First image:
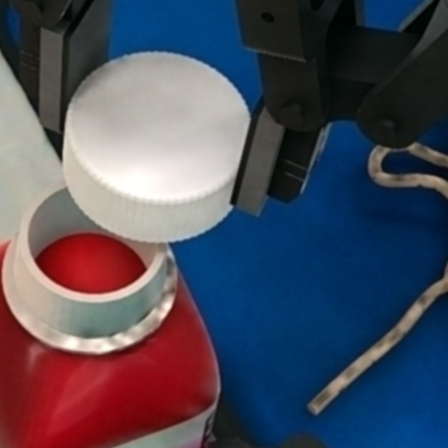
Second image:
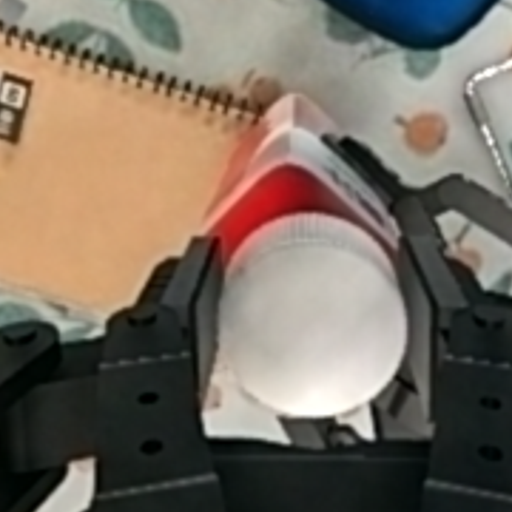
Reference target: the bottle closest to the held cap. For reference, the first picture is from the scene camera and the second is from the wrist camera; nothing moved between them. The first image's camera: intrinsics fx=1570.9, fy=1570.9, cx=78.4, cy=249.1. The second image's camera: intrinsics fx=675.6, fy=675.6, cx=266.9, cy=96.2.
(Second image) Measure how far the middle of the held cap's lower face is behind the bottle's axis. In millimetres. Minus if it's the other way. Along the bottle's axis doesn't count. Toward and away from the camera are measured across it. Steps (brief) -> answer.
The second image: leading end at [310, 296], bottle at [288, 357]
The first image: leading end at [153, 166], bottle at [93, 236]
Let g be the gap along the axis, d the offset away from the second image's camera, and s the offset to the right in the second image
s ≈ 5.2 mm
In the second image it looks -13.5 mm out along the axis: 0.52 g + 0.86 d - 0.02 s = -13.5
In the first image it looks 17.0 mm out along the axis: 0.51 g - 0.8 d - 0.32 s = 17.0
Solving: g = 6.2 mm, d = -19.4 mm
=> -19.4

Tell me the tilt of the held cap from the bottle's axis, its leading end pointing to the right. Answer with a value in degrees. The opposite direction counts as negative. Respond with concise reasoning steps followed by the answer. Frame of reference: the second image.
Leading end at [310, 296]
10 mm back along its center line: [310, 317]
If it were straight, that would be at [311, 317]
The difference has a component of 0.3 px to the left
At about 4.56 px/mm, that's 0.3 / 4.56 = 0.1 mm
Its back end leans asin(0.1 / 10) = 1° that way, so its leading end points to the right
=> 1
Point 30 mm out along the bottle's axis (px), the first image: [99, 162]
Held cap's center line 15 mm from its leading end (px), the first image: [159, 126]
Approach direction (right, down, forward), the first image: [-0.04, 0.50, 0.86]
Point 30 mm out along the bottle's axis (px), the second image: [286, 438]
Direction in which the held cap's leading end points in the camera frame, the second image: [0.05, -0.16, 0.99]
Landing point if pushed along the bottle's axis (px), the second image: [310, 284]
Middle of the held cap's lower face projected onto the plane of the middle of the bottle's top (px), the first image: [151, 181]

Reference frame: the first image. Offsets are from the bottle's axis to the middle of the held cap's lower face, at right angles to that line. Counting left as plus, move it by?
11.5 mm

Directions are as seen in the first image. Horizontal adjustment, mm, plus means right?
-11.5 mm
